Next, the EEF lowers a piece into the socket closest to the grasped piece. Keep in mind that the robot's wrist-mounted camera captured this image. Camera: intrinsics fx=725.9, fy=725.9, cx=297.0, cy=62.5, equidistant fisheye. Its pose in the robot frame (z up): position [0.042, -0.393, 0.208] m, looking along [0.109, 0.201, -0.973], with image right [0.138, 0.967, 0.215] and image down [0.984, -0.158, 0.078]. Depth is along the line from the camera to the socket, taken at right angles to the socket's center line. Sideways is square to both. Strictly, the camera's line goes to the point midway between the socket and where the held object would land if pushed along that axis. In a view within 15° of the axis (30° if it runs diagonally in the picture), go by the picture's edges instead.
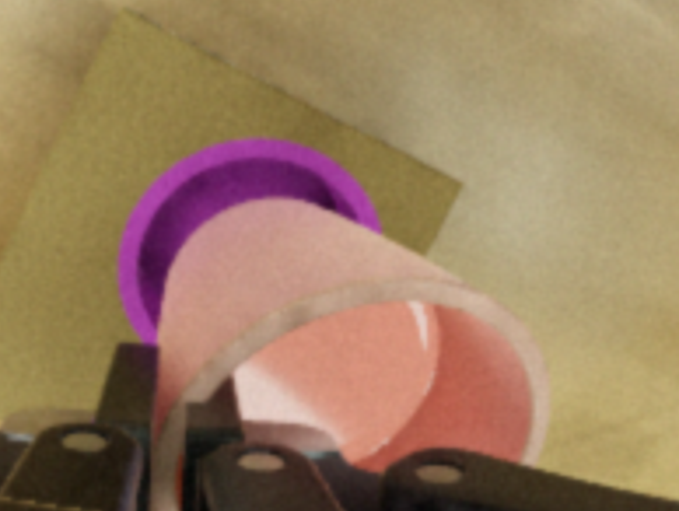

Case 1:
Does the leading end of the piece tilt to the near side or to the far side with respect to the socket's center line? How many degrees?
3° to the near side

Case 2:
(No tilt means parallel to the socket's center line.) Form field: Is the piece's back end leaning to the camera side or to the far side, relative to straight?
The back end leans 3° to the far side.

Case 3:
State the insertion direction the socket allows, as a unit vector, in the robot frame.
[0.00, 0.00, -1.00]

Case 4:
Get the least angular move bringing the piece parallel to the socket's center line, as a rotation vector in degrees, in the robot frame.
[2, -2, 0]

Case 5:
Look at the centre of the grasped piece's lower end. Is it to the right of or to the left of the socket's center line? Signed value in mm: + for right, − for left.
1

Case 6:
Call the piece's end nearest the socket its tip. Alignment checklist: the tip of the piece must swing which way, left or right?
right

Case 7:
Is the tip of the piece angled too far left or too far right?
Too far left
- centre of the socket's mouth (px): [254, 271]
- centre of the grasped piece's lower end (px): [268, 294]
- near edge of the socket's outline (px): [207, 168]
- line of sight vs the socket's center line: 23°
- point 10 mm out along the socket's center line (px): [261, 286]
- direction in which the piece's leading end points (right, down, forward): [-0.26, -0.11, 0.96]
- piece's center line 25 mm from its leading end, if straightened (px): [290, 341]
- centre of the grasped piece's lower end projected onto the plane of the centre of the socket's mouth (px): [256, 270]
